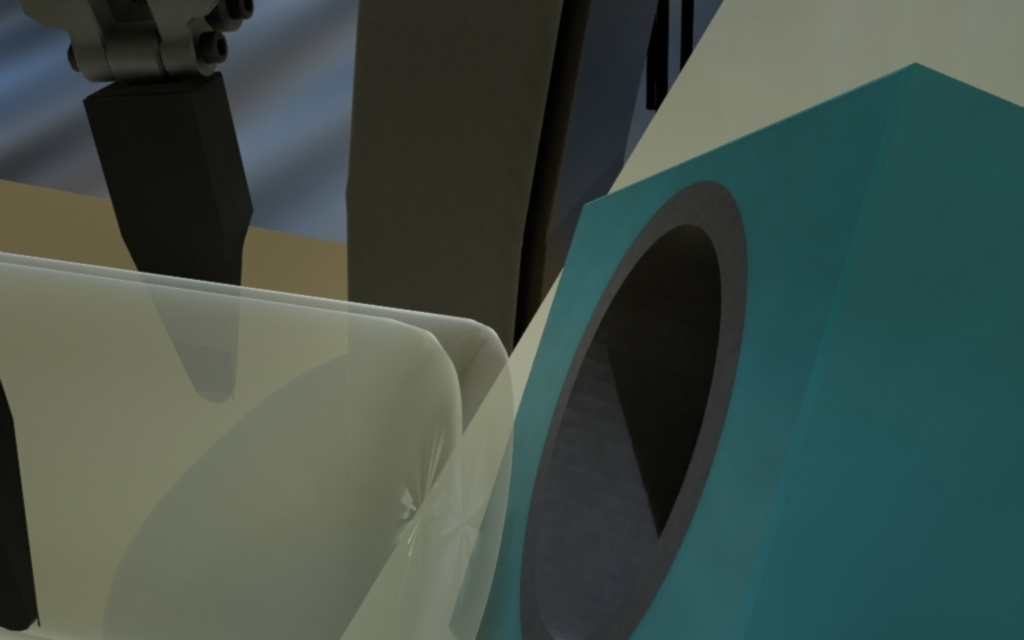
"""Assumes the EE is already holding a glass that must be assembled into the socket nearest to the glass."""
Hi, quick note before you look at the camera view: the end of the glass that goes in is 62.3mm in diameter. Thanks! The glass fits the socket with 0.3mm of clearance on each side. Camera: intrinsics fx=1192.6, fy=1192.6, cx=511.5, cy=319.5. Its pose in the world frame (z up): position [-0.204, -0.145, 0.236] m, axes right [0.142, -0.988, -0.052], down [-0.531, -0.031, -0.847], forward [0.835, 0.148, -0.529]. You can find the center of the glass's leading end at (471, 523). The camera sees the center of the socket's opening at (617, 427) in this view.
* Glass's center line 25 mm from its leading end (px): (319, 496)
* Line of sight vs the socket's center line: 72.3 degrees
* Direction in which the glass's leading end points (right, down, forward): [0.97, 0.14, -0.21]
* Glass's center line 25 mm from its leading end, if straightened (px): (315, 475)
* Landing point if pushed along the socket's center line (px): (551, 547)
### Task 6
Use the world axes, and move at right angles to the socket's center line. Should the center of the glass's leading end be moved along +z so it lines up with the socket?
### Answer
Yes
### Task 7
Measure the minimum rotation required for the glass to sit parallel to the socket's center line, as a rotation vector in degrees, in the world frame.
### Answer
[22, -3, 13]
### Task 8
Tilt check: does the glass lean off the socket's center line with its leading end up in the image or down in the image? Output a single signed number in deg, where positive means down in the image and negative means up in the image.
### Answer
-7.9
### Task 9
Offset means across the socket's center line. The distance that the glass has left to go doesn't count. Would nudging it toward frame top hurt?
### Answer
No
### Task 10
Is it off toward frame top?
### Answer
No
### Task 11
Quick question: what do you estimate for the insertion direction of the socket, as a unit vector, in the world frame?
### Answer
[0.13, -0.90, -0.42]
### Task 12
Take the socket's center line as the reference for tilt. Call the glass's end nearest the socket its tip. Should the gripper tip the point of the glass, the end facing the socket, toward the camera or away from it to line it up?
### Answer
Away from it
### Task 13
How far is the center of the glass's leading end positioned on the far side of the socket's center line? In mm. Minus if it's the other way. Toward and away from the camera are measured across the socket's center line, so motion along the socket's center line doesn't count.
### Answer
14.5
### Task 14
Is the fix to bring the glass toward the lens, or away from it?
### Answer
Toward the lens, 14.5 mm.
